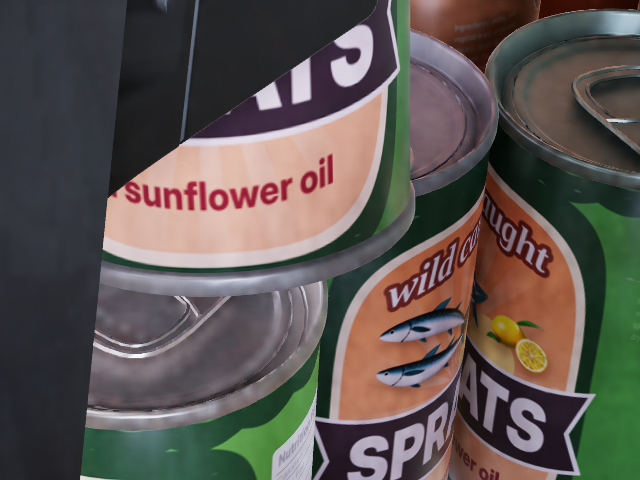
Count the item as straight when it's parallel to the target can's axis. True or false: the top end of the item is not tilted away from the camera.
False
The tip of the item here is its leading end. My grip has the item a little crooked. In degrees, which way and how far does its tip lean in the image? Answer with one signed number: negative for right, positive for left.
-3.2°
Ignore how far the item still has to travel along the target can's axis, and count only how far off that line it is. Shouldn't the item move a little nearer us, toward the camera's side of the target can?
Yes
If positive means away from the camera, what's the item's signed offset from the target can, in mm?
+5 mm
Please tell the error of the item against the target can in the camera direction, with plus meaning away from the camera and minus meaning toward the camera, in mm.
+5 mm
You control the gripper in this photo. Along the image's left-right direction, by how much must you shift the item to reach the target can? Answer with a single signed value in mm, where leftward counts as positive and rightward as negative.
+12 mm
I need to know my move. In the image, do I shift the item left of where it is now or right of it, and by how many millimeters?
Left of it, 12 mm
